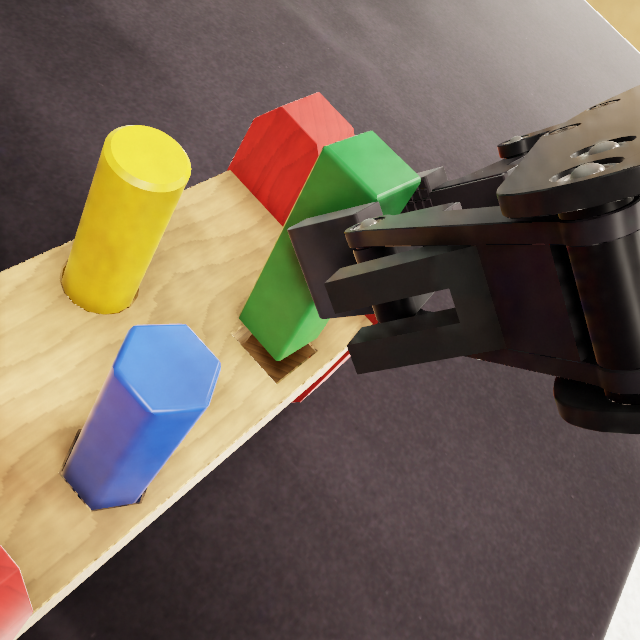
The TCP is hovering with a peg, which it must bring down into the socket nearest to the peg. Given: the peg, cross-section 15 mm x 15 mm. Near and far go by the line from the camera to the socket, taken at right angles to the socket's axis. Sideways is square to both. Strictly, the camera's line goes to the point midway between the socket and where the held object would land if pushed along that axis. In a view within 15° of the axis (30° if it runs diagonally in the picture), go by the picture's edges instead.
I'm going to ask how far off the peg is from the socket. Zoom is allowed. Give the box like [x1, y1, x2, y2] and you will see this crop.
[180, 140, 430, 390]
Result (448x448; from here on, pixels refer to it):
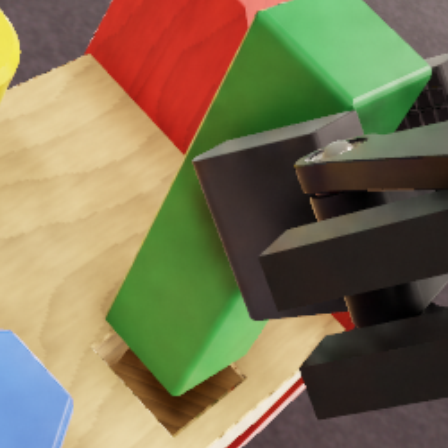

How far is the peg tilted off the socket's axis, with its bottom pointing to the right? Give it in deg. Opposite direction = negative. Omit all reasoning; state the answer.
5.9

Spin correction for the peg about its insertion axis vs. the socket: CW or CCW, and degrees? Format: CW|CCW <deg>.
CCW 5.4

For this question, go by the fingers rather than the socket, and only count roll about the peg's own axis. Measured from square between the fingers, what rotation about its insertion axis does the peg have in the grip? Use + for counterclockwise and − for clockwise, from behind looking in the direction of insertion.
-2.7°

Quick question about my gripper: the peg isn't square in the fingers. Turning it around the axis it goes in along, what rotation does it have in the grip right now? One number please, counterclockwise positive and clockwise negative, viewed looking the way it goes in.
-2.7°

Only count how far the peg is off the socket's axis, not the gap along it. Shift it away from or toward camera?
Toward

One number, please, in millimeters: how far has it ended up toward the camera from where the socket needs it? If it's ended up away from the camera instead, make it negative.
-3 mm

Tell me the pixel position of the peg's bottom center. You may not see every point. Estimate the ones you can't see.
[174, 338]

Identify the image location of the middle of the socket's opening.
[170, 362]

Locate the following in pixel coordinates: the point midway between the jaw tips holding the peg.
[303, 193]

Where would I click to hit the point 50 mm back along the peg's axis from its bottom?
[332, 66]

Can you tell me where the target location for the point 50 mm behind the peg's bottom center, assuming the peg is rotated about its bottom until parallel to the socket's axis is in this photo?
[369, 98]

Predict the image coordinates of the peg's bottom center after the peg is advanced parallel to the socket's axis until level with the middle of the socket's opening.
[171, 342]
